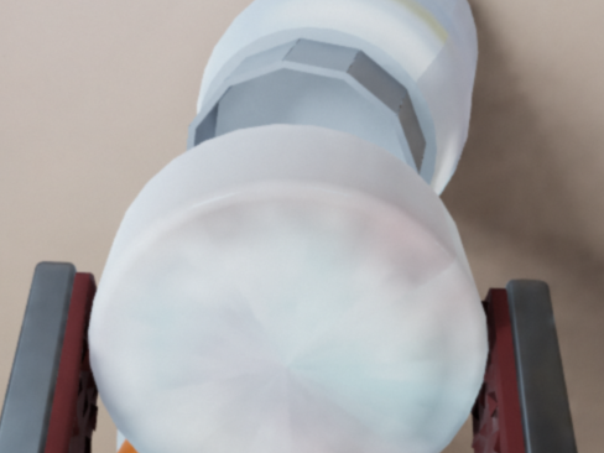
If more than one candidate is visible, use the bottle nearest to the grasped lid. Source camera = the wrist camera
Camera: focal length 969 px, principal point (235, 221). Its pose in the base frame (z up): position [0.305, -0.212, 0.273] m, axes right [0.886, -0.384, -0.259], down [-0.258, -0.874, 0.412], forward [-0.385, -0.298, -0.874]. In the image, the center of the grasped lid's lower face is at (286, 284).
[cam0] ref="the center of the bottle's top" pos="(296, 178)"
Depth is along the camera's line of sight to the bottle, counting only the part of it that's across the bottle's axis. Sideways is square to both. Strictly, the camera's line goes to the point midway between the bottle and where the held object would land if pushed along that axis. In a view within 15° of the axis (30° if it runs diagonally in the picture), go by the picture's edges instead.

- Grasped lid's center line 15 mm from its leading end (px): (285, 344)
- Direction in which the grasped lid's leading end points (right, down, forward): [0.05, -0.47, 0.88]
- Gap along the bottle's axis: 45 mm
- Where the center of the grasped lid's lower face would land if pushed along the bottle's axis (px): (337, 171)
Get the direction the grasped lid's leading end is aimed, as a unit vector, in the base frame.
[-0.17, 0.13, -0.98]
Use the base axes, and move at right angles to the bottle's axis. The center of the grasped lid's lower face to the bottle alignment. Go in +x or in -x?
-x
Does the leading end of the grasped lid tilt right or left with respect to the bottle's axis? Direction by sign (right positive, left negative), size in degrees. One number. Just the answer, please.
-12
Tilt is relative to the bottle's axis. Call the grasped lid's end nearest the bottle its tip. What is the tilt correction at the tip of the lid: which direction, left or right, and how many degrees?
Right, 12°
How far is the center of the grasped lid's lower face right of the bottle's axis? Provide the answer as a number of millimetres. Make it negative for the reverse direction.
6
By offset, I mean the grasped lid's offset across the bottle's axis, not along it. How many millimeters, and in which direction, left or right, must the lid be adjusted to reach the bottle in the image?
6 mm, left
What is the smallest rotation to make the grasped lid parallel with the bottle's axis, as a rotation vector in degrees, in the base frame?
[-7, -10, 0]
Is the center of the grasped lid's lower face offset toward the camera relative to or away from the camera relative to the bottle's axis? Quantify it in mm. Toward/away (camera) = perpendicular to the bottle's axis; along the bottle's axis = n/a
Toward, 5 mm
